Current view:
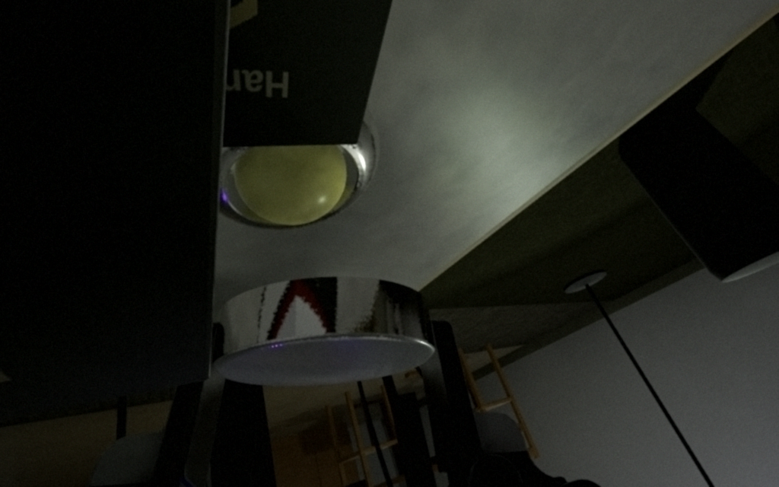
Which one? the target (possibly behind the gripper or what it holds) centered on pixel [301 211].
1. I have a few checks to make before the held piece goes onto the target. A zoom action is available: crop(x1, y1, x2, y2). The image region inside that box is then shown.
crop(100, 140, 430, 470)
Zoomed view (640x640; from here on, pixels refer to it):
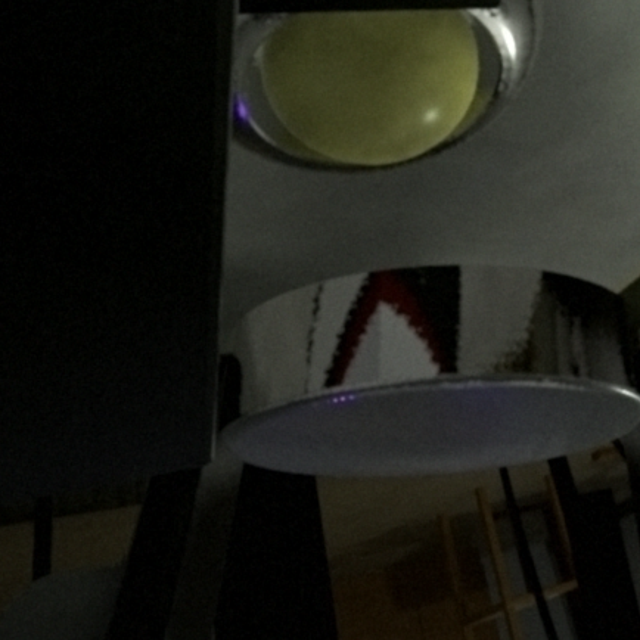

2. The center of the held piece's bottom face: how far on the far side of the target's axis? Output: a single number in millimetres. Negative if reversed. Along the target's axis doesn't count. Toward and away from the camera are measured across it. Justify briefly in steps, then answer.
Leading end at [442, 345], target at [390, 139]
Gap along the axis ≈ 42.8 mm
Pushed straight on, it lands at [392, 137]
Its miss has a component of 1.4 px to the near side
Scale that way ≈ 3.19 px/mm
Offset = 1.4 / 3.19 = 0.4 mm
So: -0.4

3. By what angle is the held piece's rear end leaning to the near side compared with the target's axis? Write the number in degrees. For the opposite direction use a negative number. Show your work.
If it were straight, the held piece would be seen about 69° from end-on
It's seen about 72° from end-on
Its rear end leans 72 - 69 = 3° to the far side, so its leading end points to the near side
So: -3

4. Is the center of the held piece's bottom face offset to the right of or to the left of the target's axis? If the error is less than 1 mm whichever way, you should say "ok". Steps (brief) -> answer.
Leading end at [442, 345], target at [390, 139]
Gap along the axis ≈ 42.8 mm
Pushed straight on, it lands at [392, 137]
Its miss has a component of 1.7 px right
Scale that way ≈ 5.38 px/mm
Offset = 1.7 / 5.38 = 0.3 mm
So: ok

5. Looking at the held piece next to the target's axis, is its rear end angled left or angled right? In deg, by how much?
11 degrees left

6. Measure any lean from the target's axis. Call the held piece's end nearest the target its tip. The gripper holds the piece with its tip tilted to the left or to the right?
The tip is tilted to the right.
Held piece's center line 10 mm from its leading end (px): [443, 407]
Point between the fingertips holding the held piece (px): [444, 352]
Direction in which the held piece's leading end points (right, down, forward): [-0.10, -0.87, 0.47]
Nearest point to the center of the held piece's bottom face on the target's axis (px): [440, 346]
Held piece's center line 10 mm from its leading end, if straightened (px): [456, 404]
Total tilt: 12 degrees
